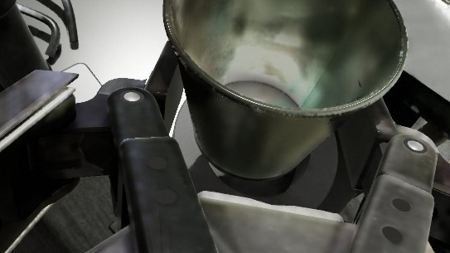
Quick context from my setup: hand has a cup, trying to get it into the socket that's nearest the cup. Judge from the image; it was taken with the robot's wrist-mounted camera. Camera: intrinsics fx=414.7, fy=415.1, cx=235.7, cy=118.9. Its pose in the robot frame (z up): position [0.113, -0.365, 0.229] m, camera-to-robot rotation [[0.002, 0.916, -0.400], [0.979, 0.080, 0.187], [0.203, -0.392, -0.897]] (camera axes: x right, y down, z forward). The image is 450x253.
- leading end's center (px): (251, 130)
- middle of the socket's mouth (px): (258, 142)
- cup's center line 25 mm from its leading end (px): (262, 93)
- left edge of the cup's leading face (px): (193, 128)
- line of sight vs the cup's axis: 33°
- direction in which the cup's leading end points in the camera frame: [-0.13, 0.55, 0.83]
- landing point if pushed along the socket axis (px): (234, 156)
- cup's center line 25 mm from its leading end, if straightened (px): (267, 104)
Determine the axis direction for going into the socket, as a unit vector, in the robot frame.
[0.00, 0.00, -1.00]
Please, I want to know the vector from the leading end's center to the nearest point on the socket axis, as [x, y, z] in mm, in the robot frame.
[-7.9, 11.9, 0.0]
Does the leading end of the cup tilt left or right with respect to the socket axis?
right
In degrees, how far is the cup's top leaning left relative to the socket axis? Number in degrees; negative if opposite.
+4
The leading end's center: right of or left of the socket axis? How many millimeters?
12 mm left
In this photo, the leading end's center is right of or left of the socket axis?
left
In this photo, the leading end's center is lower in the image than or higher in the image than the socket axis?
lower
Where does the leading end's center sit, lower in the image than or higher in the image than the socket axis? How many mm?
8 mm lower
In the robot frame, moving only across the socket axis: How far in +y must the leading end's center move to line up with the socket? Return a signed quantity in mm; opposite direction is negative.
+12
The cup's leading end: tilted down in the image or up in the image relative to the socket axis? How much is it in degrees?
10° down
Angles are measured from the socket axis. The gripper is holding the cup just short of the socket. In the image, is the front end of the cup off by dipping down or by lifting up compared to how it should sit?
down
